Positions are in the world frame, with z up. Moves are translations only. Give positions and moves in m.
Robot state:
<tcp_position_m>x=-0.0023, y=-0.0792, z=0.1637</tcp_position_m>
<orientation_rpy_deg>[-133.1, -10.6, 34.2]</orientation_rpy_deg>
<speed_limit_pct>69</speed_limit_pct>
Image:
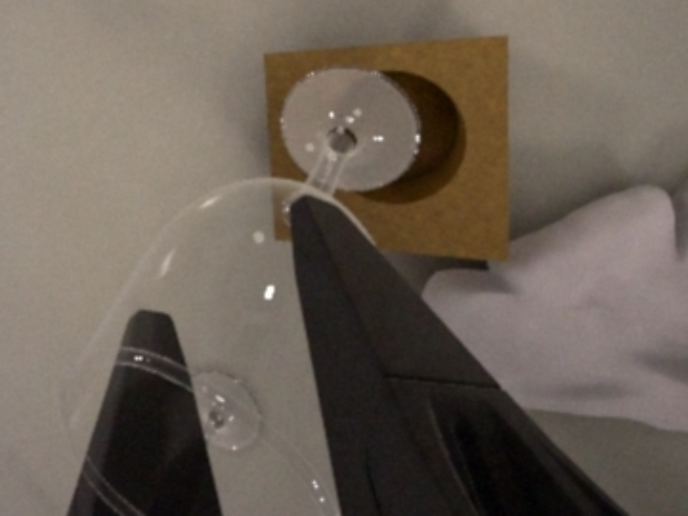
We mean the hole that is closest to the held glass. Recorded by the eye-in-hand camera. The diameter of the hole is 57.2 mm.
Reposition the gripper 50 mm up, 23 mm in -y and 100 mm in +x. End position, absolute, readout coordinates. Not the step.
x=0.0977, y=-0.1022, z=0.2137
